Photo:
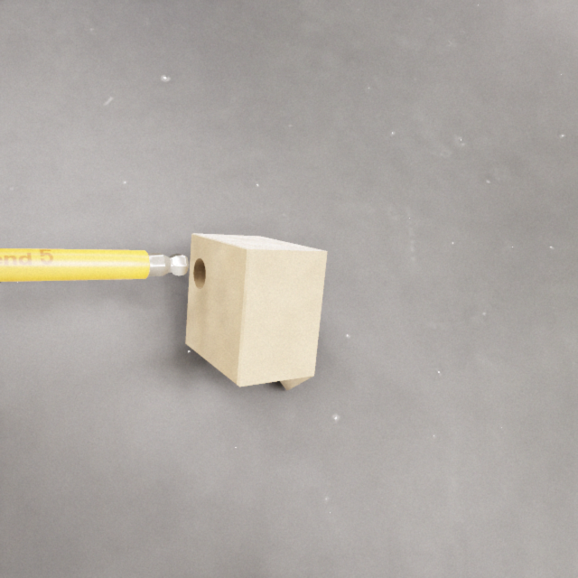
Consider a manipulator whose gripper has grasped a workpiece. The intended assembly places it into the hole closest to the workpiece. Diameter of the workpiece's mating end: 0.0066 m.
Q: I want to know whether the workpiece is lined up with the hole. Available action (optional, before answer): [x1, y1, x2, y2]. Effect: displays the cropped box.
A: [80, 180, 250, 350]
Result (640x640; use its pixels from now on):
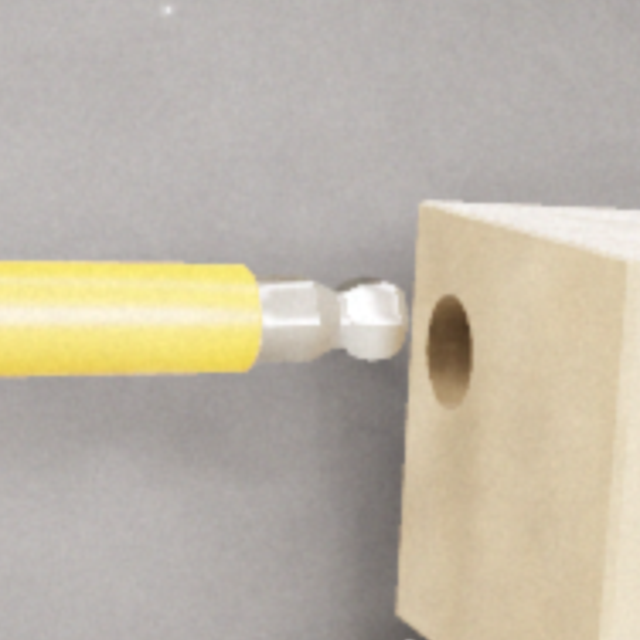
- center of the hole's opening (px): (449, 352)
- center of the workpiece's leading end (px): (397, 317)
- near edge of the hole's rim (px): (472, 352)
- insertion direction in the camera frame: [0.84, -0.02, 0.55]
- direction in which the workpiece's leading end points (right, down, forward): [0.83, -0.03, 0.56]
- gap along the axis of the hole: 5.8 mm
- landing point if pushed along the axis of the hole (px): (469, 318)
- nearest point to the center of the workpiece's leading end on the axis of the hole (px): (378, 352)
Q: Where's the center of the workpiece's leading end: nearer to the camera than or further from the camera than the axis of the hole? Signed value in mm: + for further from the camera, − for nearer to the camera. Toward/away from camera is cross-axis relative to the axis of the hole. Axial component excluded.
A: -4.0
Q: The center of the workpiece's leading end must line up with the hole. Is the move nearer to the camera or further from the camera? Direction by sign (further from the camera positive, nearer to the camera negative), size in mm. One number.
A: 4.0
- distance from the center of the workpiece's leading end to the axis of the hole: 4.8 mm
